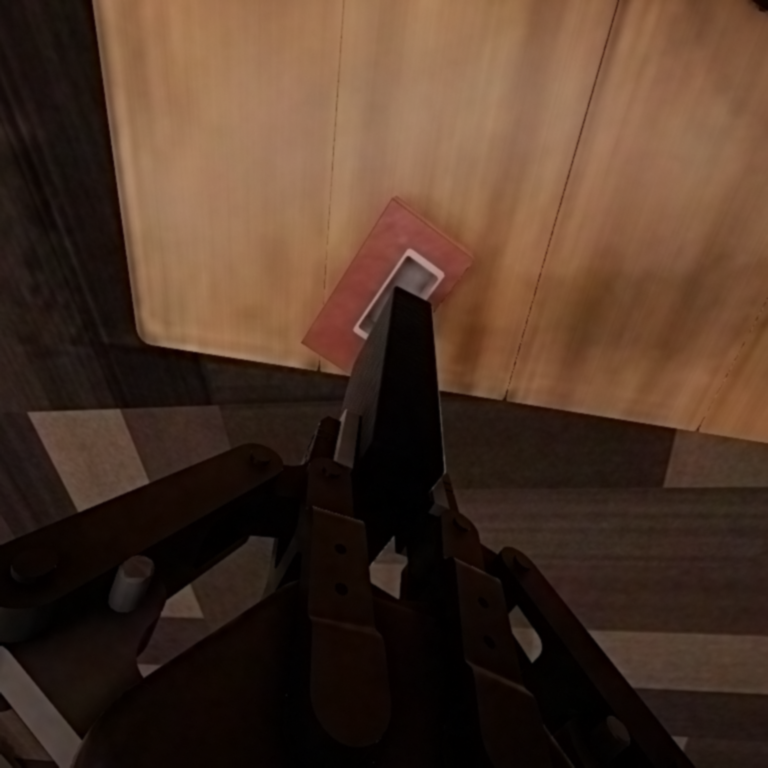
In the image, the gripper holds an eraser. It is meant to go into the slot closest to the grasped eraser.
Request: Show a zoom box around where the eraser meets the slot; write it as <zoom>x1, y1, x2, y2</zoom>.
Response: <zoom>180, 190, 580, 590</zoom>
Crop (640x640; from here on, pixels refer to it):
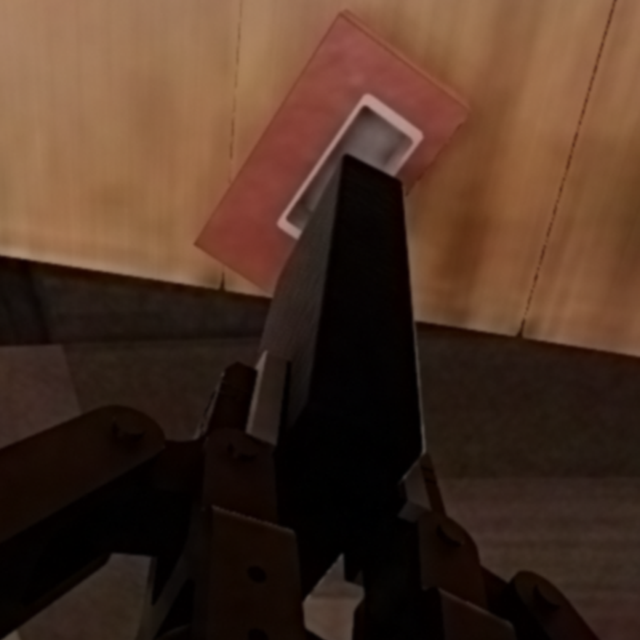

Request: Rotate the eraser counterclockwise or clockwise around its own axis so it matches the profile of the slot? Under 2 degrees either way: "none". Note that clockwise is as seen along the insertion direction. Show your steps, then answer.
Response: Across its leading end, its midline runs from [309, 217] to [366, 245]
Matched to the slot, that would run from [311, 214] to [364, 248]
So it's rolled about 7° counterclockwise
Answer: Clockwise

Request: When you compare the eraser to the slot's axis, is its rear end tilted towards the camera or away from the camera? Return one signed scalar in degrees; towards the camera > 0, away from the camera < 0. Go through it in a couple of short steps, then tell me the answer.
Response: Leading end at [338, 231]
50 mm back along its center line: [329, 302]
If it were straight, that would be at [324, 286]
The difference has a component of 14.1 px away from the camera
At about 3.02 px/mm, that's 14.1 / 3.02 = 4.7 mm
Its rear end leans asin(4.7 / 50) = 5° that way, so its leading end points towards the camera
Answer: -5

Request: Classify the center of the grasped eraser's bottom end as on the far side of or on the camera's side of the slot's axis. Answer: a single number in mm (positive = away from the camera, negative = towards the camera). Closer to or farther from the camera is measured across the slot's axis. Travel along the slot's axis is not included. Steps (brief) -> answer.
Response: Leading end at [338, 231], slot at [347, 181]
Gap along the axis ≈ 35.6 mm
Pushed straight in, it lands at [345, 203]
Its miss has a component of 21.9 px away from the camera
Scale that way ≈ 2.38 px/mm
Offset = 21.9 / 2.38 = 9.2 mm
Answer: 9.2

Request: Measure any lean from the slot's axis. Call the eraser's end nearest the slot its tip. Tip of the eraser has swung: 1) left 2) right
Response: 1

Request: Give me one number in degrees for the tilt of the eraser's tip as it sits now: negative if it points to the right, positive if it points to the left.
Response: +3°
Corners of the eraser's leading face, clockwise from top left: [344, 150], [405, 181], [332, 303], [277, 277]
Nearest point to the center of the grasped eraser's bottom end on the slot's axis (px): [340, 207]
